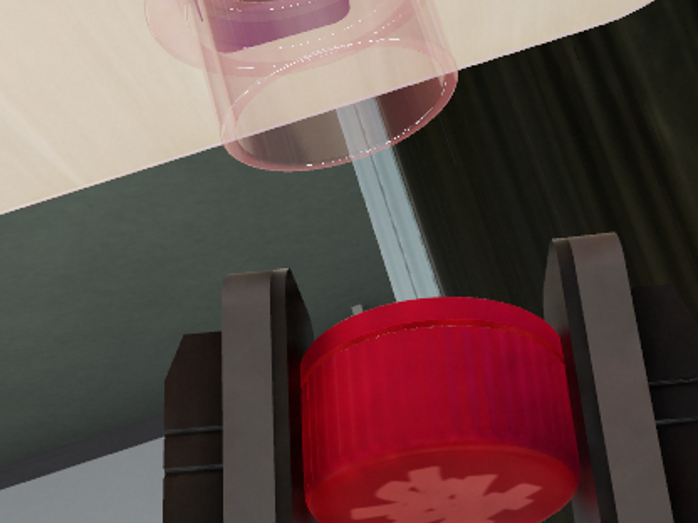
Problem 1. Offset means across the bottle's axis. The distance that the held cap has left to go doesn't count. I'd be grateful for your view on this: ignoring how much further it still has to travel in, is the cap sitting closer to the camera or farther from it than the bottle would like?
farther

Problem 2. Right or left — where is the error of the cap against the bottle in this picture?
Right

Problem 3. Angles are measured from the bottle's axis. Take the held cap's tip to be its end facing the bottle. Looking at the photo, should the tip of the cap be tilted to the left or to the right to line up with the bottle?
To the left.

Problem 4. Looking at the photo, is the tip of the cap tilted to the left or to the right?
To the right.

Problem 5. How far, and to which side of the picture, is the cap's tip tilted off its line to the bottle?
11° to the right

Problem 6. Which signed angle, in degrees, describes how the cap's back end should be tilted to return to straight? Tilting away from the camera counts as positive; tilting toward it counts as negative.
+17°
